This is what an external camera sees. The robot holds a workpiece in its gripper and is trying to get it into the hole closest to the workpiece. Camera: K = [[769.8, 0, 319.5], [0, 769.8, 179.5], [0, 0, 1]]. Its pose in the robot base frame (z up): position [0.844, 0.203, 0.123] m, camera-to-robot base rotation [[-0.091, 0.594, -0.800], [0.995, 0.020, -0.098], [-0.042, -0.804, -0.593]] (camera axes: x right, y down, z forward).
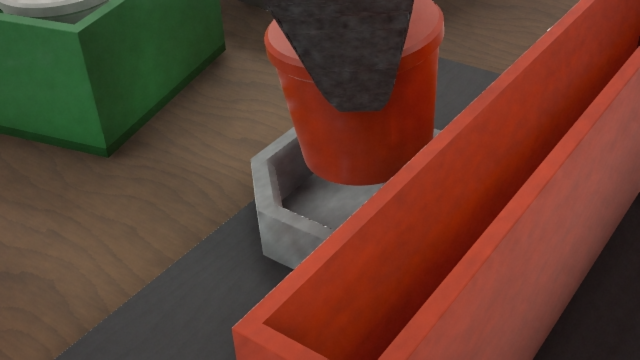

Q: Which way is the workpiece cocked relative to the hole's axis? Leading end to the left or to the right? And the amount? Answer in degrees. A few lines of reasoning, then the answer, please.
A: Leading end at [367, 147]
10 mm back along its center line: [363, 112]
If it were straight, that would be at [367, 112]
The difference has a component of 3.9 px to the left
At about 4.17 px/mm, that's 3.9 / 4.17 = 0.9 mm
Its top leans asin(0.9 / 10) = 5° that way, so its leading end points to the right
Final answer: 5° right
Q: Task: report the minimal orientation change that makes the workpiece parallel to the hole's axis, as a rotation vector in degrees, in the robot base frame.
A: [-5, -1, 0]
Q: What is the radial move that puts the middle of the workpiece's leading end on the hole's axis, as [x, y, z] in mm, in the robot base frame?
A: [0.5, -1.7, 0.0]
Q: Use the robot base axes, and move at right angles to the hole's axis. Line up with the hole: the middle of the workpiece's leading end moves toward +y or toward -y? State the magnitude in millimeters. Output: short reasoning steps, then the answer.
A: Move to the right ≈ -1.7 mm, along [-0.05, 1.00, 0.00]
Move further from the camera ≈ -0.4 mm, along [-1.00, -0.05, 0.00]
y: -1.7 × 1.0 + -0.4 × -0.05 = -1.7 mm
Final answer: 1.7 mm -y
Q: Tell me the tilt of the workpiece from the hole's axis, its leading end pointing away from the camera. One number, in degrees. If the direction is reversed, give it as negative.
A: 0
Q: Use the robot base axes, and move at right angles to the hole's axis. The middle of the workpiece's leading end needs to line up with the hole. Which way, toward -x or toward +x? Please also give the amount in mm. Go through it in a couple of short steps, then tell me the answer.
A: Move to the right ≈ -1.7 mm, along [-0.05, 1.00, 0.00]
Move further from the camera ≈ -0.4 mm, along [-1.00, -0.05, 0.00]
x: -1.7 × -0.05 + -0.4 × -1.0 = 0.5 mm
Final answer: 0.5 mm +x
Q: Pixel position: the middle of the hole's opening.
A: [360, 169]
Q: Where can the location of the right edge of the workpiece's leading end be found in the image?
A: [433, 141]
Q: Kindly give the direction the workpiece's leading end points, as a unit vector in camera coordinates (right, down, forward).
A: [0.14, 0.80, 0.59]
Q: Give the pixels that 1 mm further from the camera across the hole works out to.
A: 2.3
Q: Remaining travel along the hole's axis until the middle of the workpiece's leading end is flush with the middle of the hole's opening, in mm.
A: 6.5 mm
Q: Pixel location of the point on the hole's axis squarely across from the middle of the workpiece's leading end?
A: [360, 148]
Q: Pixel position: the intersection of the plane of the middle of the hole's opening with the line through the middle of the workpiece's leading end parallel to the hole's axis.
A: [367, 168]
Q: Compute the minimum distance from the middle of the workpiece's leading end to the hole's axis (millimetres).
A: 1.8
